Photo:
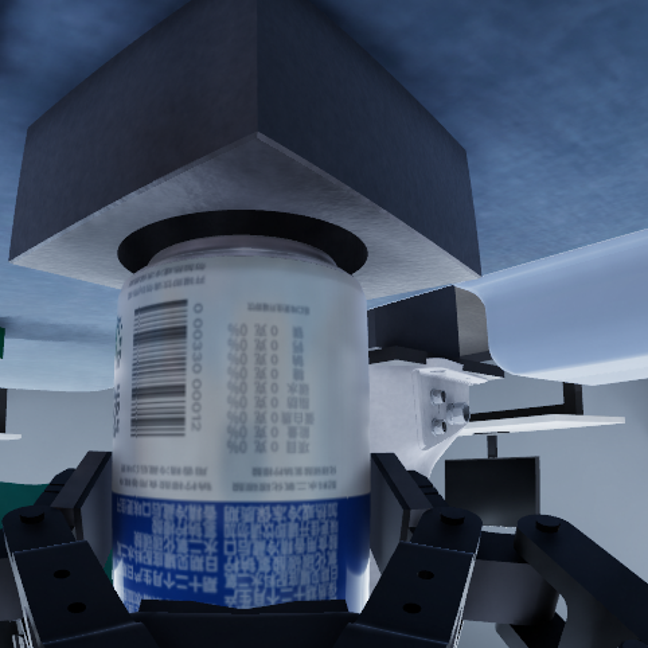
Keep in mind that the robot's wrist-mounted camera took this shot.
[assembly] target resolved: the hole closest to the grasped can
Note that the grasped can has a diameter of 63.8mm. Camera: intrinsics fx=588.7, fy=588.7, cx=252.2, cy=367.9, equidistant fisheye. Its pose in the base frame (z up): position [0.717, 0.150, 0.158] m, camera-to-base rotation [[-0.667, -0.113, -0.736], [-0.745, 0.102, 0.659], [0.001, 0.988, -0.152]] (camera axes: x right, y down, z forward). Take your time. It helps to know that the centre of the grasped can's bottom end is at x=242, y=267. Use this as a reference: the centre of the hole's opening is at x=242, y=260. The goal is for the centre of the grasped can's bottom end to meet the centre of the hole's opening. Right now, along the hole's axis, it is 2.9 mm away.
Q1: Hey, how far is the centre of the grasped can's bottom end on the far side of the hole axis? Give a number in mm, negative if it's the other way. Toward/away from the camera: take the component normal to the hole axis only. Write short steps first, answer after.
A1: Leading end at x=242, y=267, hole at x=242, y=260
Gap along the axis ≈ 2.9 mm
Pushed straight in, it lands at x=242, y=257
Its miss has a component of 3.4 px toward the camera
Scale that way ≈ 1.24 px/mm
Offset = 3.4 / 1.24 = 2.7 mm
Answer: -2.7
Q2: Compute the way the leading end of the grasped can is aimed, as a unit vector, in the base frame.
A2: [0.00, -0.01, -1.00]
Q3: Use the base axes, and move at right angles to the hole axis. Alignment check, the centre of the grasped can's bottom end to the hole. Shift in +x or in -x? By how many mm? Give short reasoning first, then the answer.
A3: Move right ≈ 0.1 mm, along [-0.68, -0.73, 0.00]
Move away from the camera ≈ 2.7 mm, along [-0.73, 0.68, 0.00]
x: 0.1 × -0.68 + 2.7 × -0.73 = -2.0 mm
Answer: 2.0 mm -x
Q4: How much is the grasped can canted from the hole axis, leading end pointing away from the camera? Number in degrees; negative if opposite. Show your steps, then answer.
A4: If it were straight, the grasped can would be seen about 71° from end-on
It's seen about 72° from end-on
Its back end leans 72 - 71 = 1° away from the camera, so its leading end points toward the camera
Answer: -1
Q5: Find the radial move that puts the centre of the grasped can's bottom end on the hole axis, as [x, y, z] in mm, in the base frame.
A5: [-2.0, 1.8, 0.0]
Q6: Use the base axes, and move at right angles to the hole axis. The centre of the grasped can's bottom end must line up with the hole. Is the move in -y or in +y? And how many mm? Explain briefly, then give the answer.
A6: Move right ≈ 0.1 mm, along [-0.68, -0.73, 0.00]
Move away from the camera ≈ 2.7 mm, along [-0.73, 0.68, 0.00]
y: 0.1 × -0.73 + 2.7 × 0.68 = 1.8 mm
Answer: 1.8 mm +y
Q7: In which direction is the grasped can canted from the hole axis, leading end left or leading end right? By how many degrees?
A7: 0°
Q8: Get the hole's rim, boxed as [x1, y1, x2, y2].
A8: [118, 209, 368, 294]
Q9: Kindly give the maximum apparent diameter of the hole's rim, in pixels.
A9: 250
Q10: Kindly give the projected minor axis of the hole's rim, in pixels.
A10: 84
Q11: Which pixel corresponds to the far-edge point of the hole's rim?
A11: x=242, y=294
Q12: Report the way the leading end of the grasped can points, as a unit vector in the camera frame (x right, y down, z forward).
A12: [0.00, -0.99, 0.15]
